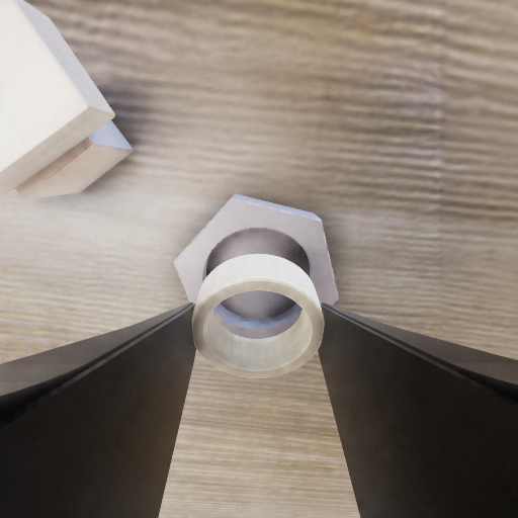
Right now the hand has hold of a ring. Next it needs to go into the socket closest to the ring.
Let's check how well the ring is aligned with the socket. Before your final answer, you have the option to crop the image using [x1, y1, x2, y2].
[140, 170, 360, 390]
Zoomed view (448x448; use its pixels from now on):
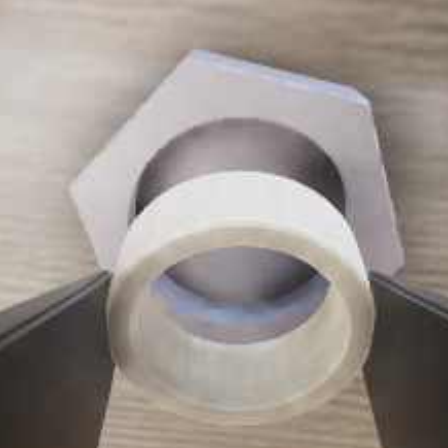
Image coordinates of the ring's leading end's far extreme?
(239, 362)
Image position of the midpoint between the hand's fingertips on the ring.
(233, 291)
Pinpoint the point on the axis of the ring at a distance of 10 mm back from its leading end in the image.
(240, 314)
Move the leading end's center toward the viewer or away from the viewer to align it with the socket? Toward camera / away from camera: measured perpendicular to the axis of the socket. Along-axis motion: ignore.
Toward
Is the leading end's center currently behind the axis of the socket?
Yes
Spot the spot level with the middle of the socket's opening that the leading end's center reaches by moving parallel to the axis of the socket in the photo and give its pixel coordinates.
(239, 238)
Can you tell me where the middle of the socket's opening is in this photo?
(240, 227)
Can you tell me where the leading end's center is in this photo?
(239, 275)
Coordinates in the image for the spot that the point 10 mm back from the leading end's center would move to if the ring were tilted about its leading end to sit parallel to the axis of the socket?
(239, 304)
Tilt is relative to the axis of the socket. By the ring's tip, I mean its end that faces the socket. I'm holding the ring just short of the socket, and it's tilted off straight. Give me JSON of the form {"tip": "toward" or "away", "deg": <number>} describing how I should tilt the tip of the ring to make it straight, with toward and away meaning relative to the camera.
{"tip": "away", "deg": 11}
